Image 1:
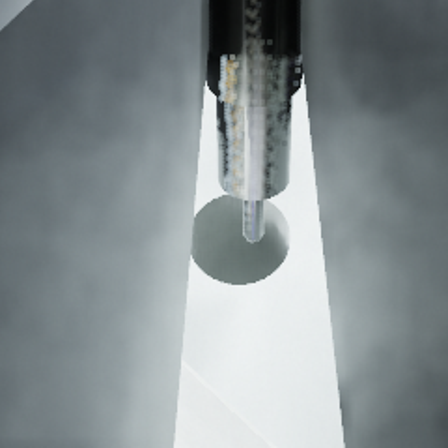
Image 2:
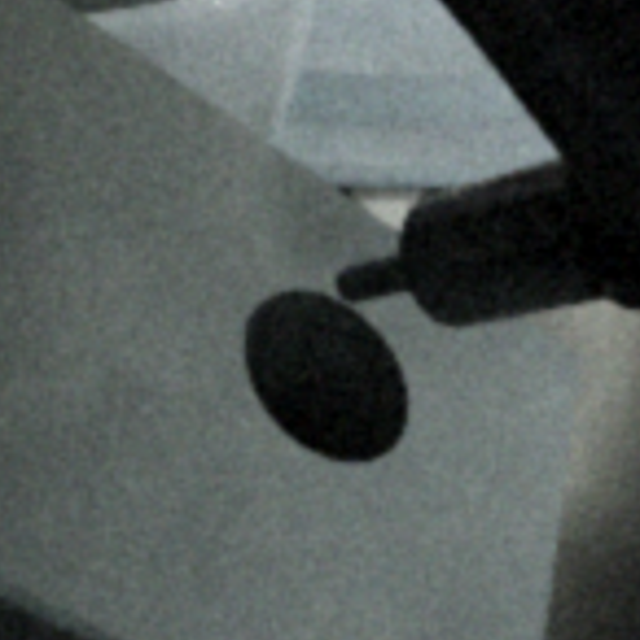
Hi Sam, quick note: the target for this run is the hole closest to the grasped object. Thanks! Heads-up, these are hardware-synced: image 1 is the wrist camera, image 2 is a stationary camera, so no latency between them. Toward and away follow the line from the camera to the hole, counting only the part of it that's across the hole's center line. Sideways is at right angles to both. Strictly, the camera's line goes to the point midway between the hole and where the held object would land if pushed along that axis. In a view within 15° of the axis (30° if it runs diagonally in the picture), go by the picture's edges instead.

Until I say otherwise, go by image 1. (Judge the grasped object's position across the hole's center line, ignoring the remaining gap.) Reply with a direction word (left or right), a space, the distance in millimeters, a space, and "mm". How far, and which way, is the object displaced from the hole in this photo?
right 1.7 mm
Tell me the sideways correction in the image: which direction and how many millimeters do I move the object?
Left, 1.7 mm
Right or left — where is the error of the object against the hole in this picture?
Right
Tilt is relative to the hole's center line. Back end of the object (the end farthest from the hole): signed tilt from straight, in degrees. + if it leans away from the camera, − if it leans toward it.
20°
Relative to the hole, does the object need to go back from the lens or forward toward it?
Back from the lens, 3.3 mm.
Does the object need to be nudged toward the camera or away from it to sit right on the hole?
Away from it
